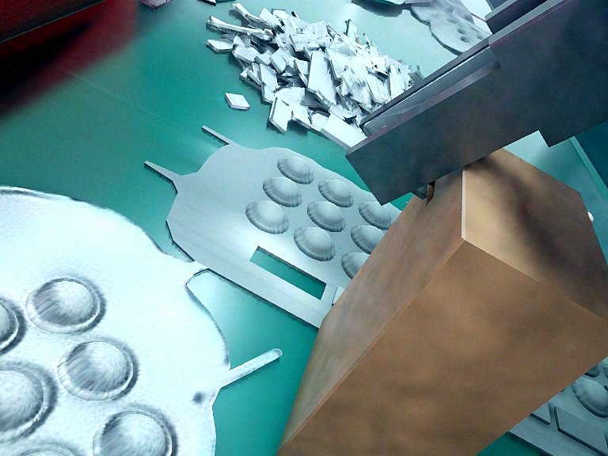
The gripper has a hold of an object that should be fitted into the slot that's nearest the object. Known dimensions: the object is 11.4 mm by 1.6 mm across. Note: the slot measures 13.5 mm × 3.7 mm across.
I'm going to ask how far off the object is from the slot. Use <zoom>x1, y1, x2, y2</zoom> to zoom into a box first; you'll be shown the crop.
<zoom>290, 70, 450, 230</zoom>
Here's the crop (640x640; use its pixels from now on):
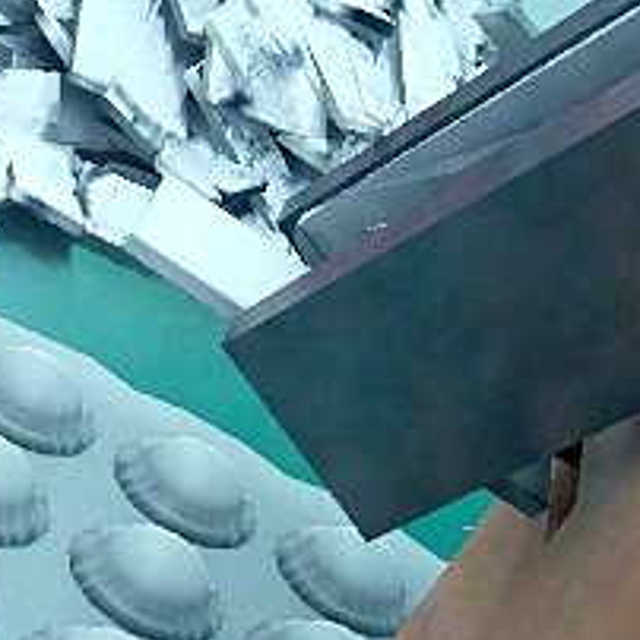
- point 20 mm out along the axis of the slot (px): (306, 331)
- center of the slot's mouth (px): (565, 478)
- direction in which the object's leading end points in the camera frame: [0.84, 0.54, 0.09]
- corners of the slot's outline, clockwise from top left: (586, 414), (575, 505), (543, 547), (556, 454)
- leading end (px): (546, 476)
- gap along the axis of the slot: 1.3 mm
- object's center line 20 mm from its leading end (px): (297, 311)
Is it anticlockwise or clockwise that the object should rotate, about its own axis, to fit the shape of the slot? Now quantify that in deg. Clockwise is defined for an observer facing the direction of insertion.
1.1° clockwise
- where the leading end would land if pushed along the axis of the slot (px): (563, 485)
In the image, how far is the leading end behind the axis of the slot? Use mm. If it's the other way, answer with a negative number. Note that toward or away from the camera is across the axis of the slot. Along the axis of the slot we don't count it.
-0.6
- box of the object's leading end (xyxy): [534, 430, 557, 524]
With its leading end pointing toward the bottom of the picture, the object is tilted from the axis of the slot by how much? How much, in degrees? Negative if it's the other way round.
3.8
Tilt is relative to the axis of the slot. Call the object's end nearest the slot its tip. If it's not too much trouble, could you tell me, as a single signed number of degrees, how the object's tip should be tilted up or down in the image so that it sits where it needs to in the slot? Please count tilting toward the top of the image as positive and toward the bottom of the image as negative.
+3.8°
